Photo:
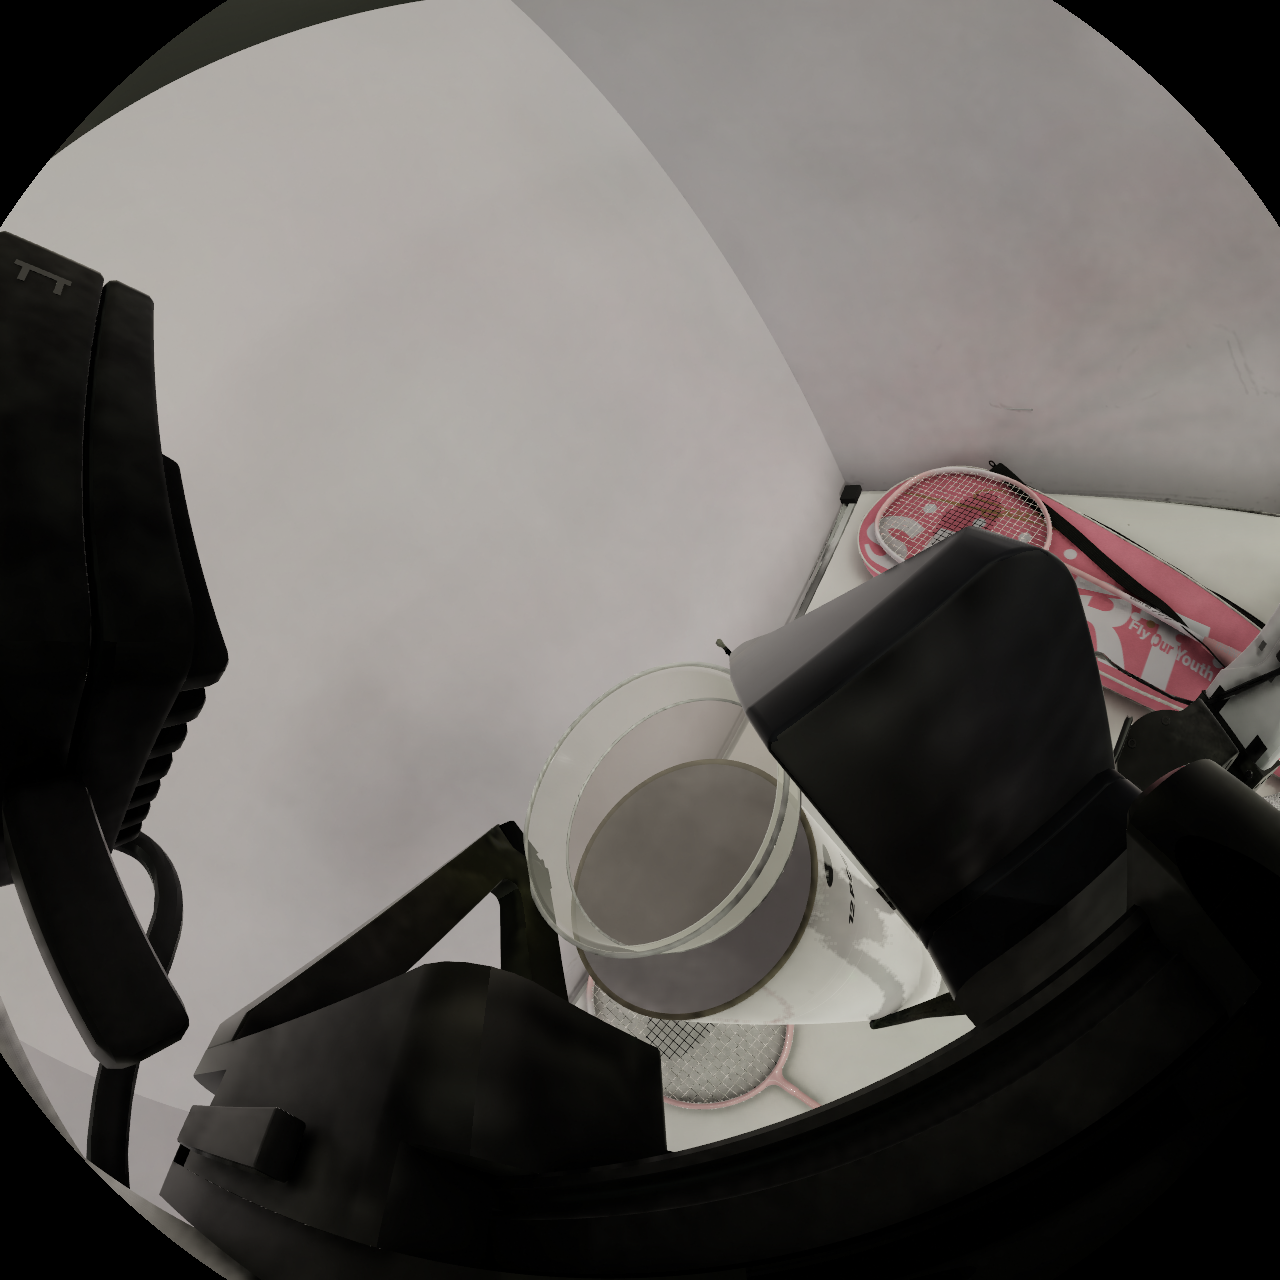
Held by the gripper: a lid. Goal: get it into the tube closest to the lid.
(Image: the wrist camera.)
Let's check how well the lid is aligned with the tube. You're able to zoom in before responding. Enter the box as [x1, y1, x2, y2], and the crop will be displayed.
[500, 640, 1040, 1180]
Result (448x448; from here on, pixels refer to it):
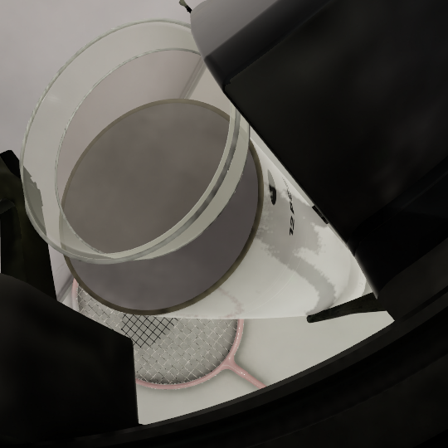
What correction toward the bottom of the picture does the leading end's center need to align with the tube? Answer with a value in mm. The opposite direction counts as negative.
11
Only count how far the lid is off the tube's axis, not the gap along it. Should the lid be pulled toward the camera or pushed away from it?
pulled
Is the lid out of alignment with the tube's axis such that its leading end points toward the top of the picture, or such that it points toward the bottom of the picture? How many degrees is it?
Up, 2.5°
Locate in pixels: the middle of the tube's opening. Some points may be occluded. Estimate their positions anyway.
[149, 200]
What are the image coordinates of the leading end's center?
[141, 147]
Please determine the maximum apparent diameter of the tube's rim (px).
218 px
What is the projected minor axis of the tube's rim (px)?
182 px
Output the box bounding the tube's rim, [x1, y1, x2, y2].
[63, 102, 257, 310]
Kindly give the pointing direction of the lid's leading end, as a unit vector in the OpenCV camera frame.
[0.58, 0.56, 0.59]
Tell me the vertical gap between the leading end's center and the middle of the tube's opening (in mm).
11 mm
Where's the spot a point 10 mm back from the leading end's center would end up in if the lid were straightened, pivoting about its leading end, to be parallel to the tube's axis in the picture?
[121, 133]
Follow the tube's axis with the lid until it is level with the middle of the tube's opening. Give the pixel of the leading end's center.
[160, 161]
